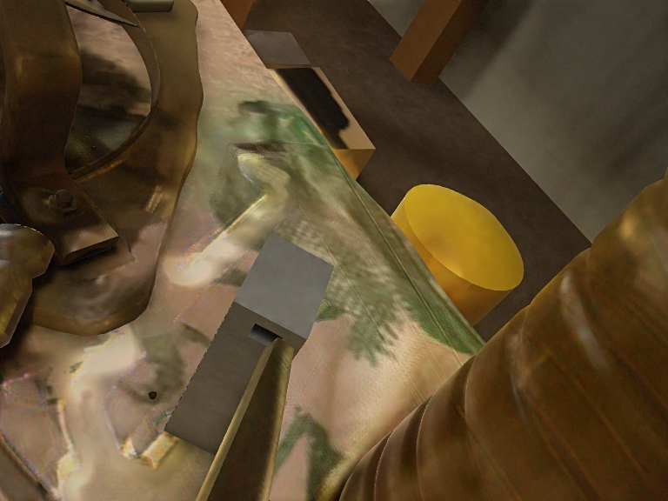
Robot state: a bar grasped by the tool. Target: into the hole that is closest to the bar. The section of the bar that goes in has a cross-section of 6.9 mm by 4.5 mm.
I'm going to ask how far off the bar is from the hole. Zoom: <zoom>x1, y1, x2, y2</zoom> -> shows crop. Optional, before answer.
<zoom>180, 180, 460, 460</zoom>
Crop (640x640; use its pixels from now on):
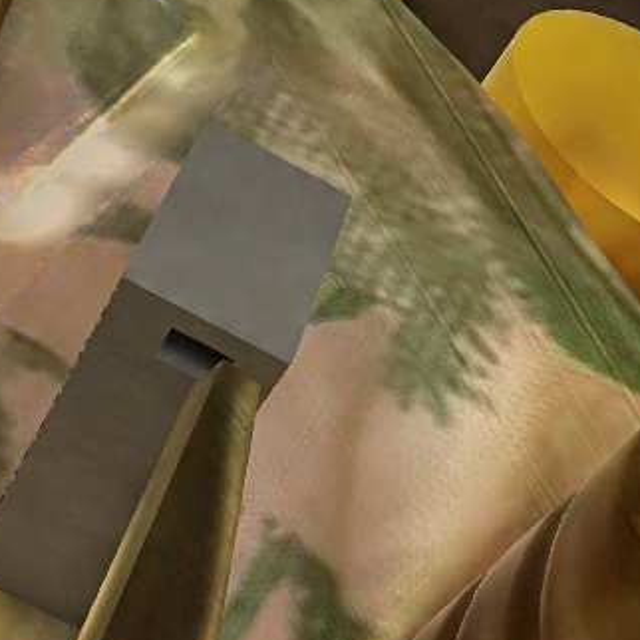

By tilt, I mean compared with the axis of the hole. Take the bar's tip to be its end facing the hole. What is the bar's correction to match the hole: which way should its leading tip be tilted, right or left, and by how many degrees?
Right, 4 degrees

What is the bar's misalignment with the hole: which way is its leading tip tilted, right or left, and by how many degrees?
Left, 4 degrees

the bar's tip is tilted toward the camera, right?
no

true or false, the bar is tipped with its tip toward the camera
false

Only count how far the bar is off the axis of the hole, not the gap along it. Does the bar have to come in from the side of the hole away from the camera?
No

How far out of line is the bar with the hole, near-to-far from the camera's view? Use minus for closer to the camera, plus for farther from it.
-15.4 mm

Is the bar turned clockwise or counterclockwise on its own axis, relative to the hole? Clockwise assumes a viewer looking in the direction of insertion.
clockwise
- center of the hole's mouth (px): x=194, y=358
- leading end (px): x=227, y=383
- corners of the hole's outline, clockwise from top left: x=171, y=327, x=235, y=360, x=216, y=388, x=153, y=356
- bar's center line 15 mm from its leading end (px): x=196, y=489
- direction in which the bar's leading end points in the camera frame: [0.11, -0.49, 0.87]
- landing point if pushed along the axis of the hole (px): x=269, y=282
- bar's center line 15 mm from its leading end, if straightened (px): x=178, y=501
